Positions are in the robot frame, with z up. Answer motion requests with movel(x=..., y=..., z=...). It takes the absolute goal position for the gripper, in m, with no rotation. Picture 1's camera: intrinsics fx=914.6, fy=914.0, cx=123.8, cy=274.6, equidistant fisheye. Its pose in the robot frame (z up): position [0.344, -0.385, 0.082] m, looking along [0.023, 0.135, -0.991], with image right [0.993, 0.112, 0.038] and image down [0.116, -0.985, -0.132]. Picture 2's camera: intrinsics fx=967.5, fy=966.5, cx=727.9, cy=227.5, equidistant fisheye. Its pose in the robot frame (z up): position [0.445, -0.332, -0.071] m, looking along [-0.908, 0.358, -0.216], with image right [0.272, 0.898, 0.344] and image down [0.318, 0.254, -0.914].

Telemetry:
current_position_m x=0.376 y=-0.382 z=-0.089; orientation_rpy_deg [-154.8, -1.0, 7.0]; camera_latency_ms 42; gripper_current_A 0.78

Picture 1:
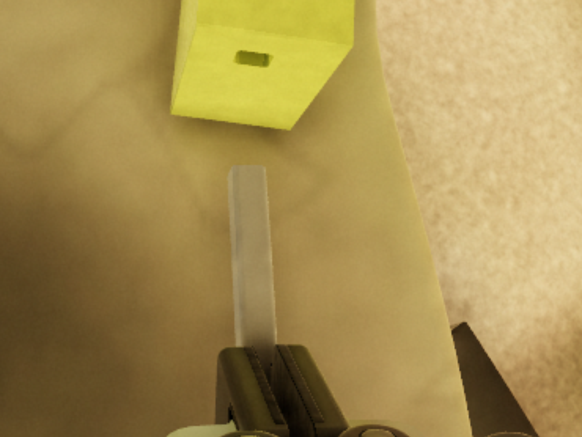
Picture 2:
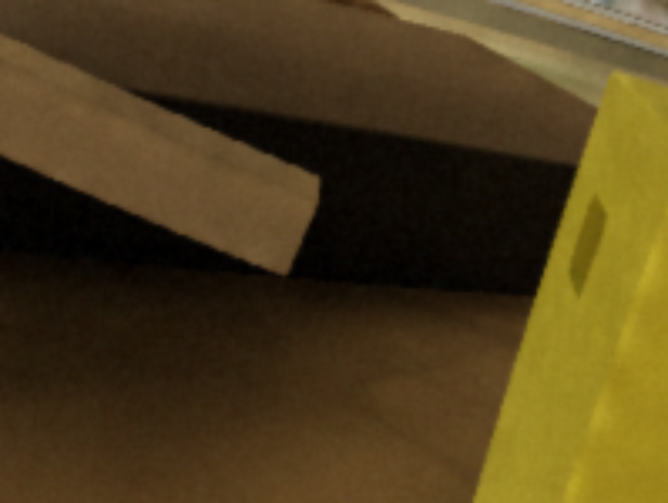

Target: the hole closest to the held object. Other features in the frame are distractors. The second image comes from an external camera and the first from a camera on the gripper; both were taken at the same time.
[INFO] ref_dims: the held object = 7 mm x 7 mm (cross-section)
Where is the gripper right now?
x=0.376 y=-0.382 z=-0.089
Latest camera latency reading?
42 ms
